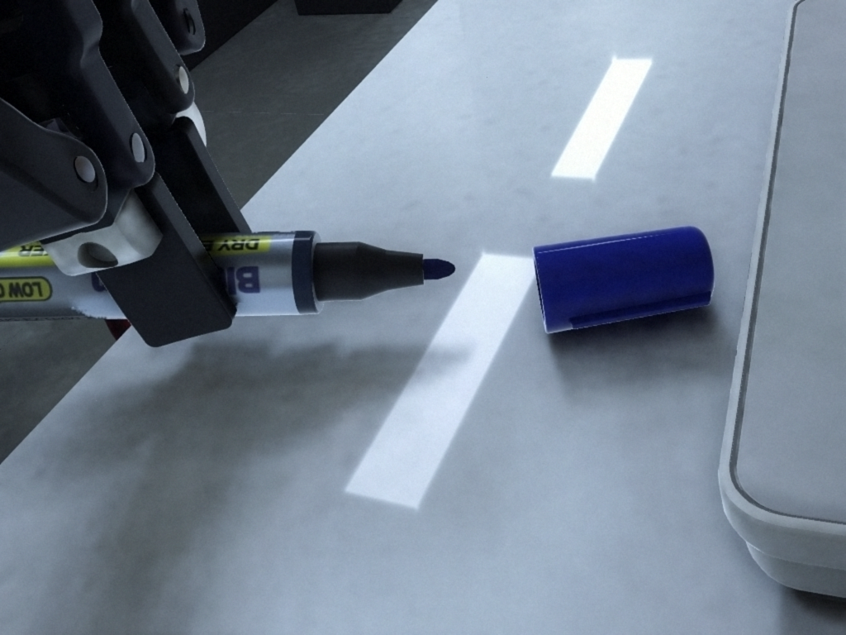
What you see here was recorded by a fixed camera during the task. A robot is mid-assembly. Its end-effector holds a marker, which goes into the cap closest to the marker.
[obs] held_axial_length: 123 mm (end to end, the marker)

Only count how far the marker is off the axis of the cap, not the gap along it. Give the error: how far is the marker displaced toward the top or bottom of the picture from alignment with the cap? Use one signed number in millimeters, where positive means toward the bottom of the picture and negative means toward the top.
-7 mm
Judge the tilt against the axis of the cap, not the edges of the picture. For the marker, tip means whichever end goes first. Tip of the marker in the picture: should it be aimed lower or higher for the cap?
higher
